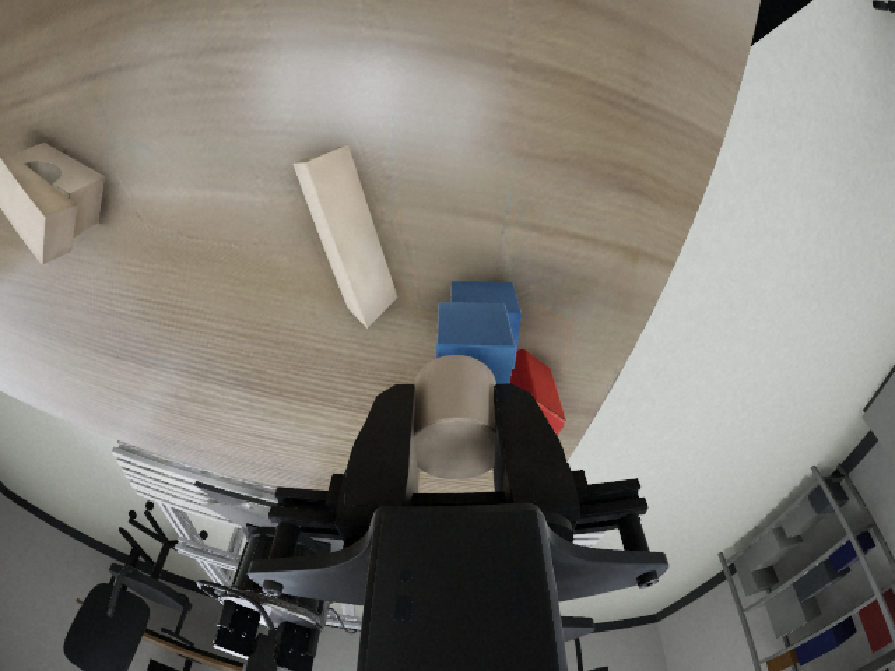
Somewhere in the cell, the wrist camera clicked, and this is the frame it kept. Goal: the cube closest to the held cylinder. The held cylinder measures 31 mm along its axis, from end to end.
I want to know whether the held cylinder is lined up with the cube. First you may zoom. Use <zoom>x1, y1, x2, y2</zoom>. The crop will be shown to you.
<zoom>330, 260, 560, 490</zoom>
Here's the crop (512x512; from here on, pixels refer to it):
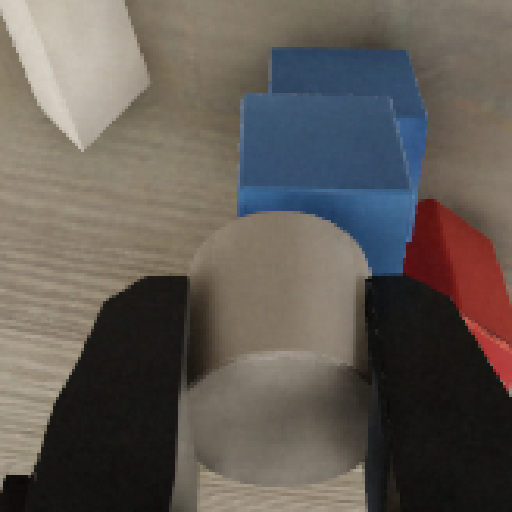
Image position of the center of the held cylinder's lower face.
(279, 281)
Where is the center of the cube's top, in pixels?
(321, 261)
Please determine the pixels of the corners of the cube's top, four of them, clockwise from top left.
(237, 188), (416, 192), (394, 325), (235, 323)
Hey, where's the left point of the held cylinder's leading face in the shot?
(189, 285)
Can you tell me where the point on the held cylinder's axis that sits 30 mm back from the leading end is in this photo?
(281, 424)
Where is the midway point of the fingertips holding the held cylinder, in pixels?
(280, 331)
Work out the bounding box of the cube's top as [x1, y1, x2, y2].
[235, 188, 416, 325]
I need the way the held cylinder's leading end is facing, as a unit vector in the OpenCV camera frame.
[0.00, -0.55, 0.84]
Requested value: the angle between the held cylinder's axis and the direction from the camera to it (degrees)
40.6 degrees
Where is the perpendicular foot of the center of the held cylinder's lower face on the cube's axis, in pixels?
(322, 272)
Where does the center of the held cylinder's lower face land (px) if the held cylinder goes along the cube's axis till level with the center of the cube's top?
(279, 270)
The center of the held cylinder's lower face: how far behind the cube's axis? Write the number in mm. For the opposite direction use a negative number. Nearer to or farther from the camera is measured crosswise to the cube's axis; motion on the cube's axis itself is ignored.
+1.5
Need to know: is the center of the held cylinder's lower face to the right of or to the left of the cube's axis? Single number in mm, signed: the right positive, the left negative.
-6.8
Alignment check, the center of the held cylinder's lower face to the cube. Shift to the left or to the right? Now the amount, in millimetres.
Right, 6.8 mm
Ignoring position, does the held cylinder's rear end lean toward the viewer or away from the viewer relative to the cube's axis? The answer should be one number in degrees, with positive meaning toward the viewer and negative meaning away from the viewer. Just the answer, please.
+1.3
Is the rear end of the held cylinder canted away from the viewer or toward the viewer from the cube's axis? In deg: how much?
Toward, 1.3 degrees
